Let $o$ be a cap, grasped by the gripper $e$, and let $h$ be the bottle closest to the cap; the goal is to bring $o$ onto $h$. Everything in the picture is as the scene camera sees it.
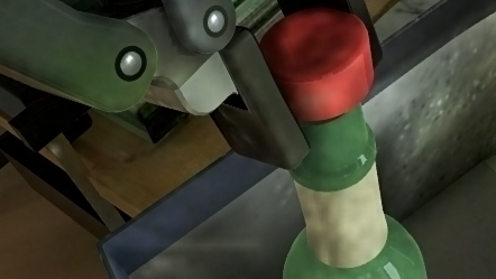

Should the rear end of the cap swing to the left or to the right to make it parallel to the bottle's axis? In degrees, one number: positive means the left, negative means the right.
1
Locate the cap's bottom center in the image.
(320, 81)
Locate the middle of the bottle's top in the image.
(315, 95)
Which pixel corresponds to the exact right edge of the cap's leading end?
(373, 67)
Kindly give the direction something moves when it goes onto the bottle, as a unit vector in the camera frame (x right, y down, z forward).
[0.22, 0.71, 0.67]
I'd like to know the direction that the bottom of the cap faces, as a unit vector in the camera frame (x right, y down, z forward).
[0.20, 0.69, 0.70]
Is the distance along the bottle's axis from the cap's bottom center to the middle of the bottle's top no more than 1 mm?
no
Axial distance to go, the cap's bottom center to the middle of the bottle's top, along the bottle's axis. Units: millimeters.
4 mm
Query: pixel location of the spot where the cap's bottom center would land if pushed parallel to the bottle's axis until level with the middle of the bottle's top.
(323, 93)
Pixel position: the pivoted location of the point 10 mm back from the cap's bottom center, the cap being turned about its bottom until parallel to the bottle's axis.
(311, 49)
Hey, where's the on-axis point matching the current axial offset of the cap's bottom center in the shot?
(312, 82)
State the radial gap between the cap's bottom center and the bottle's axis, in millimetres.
2 mm
